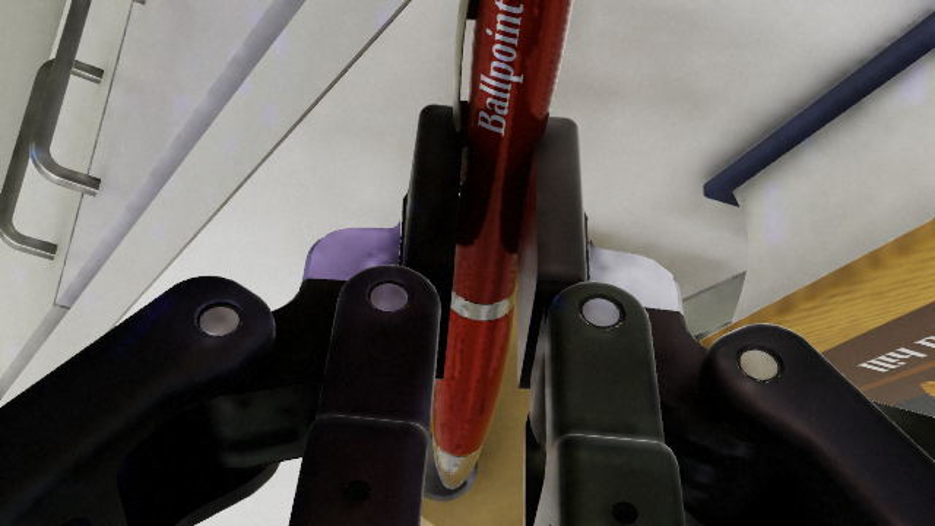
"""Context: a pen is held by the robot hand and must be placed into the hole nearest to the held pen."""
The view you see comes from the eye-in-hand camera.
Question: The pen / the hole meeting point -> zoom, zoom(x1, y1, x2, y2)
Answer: zoom(330, 306, 550, 526)
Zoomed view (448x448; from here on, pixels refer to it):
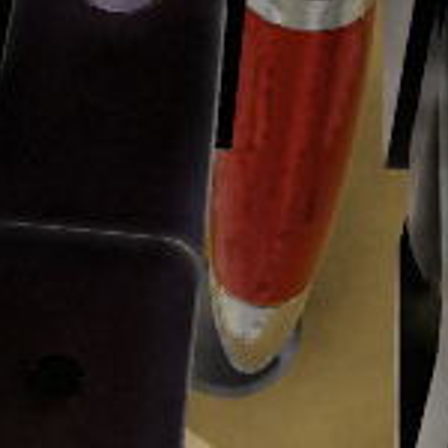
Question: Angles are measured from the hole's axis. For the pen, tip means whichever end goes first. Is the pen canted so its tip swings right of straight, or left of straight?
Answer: Left
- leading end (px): [248, 359]
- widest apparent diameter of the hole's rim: 125 px
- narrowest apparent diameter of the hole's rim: 121 px
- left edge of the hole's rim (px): [166, 325]
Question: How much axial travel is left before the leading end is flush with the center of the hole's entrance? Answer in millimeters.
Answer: Hard to tell when looking along the axis: roughly 0 to 13 mm. A side view would settle it.
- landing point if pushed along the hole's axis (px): [247, 362]
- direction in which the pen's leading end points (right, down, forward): [-0.10, 0.73, 0.67]
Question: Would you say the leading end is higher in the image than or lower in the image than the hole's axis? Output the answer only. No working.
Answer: lower
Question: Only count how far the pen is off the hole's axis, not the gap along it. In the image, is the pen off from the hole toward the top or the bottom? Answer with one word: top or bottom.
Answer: bottom
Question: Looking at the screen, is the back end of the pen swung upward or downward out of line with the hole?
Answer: upward
